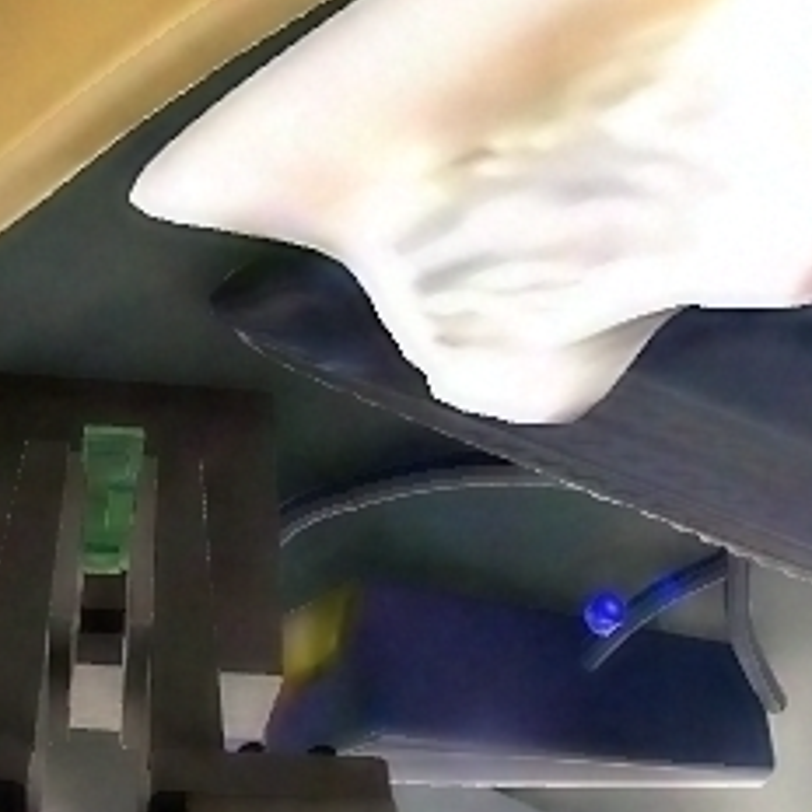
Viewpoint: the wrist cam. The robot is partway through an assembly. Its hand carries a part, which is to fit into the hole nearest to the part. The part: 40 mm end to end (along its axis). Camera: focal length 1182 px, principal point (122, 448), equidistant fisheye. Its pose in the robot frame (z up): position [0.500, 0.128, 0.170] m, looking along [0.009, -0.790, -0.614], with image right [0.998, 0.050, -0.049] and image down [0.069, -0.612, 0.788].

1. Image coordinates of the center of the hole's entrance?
(102, 620)
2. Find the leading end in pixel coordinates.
(105, 568)
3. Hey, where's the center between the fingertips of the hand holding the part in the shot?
(108, 518)
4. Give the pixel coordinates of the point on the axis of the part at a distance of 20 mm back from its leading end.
(109, 508)
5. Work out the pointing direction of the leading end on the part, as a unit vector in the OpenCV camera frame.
[-0.04, 0.57, 0.82]
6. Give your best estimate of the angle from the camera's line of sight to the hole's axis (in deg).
29
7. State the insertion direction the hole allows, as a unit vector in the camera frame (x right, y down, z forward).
[-0.05, 0.61, 0.79]
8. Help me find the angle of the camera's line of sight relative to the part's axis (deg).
29
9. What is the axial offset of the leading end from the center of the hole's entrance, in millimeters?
21.2
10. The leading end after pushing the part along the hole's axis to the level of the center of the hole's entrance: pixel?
(101, 628)
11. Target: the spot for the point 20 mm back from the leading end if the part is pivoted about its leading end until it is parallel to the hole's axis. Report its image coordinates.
(110, 502)
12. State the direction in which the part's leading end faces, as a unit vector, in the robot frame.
[0.01, -1.00, -0.06]
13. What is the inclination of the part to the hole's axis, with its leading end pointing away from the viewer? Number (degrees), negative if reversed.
3
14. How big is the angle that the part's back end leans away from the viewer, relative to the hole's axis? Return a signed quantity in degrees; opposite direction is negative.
-3
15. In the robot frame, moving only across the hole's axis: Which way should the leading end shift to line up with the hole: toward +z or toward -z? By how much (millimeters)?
1.7 mm -z
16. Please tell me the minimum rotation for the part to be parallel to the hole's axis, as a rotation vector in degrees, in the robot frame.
[-3, 0, 0]
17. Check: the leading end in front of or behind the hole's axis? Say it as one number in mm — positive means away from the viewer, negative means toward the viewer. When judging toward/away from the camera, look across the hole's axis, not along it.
-1.7
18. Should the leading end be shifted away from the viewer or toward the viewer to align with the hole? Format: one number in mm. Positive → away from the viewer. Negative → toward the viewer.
1.7
